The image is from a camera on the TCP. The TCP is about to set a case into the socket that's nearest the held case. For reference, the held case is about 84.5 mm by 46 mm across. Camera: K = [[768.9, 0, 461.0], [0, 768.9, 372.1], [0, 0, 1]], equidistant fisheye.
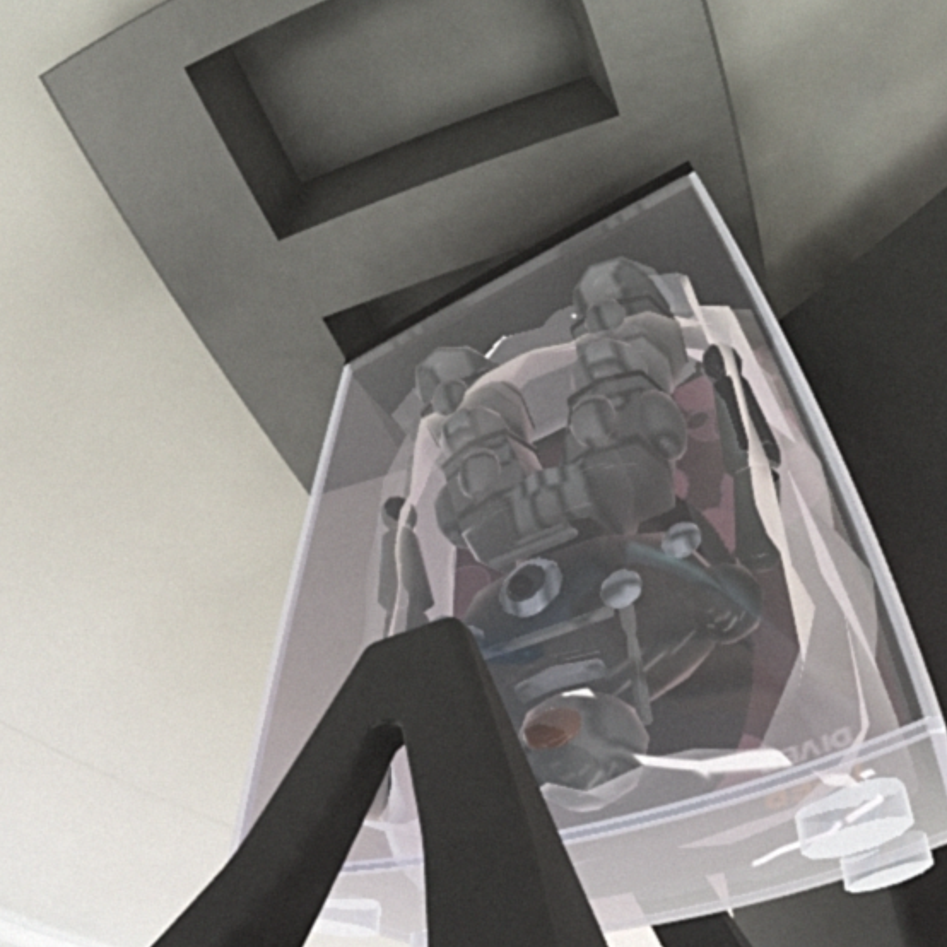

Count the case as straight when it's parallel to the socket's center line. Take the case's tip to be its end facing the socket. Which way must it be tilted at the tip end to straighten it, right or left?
left

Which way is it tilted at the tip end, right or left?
right

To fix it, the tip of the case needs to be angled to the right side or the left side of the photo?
It needs to be angled to the left side.

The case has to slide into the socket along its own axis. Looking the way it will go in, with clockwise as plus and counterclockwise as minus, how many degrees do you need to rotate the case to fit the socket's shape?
+13°

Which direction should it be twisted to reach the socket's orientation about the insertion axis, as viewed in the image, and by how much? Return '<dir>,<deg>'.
clockwise,13

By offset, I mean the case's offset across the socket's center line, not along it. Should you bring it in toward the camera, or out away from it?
Out away from it

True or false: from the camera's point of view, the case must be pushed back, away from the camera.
True

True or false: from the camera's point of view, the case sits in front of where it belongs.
True

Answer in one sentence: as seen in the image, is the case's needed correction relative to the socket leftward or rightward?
Its needed correction is leftward.

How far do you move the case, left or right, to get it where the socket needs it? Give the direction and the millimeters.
12.1 mm left

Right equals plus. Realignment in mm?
-12.1 mm
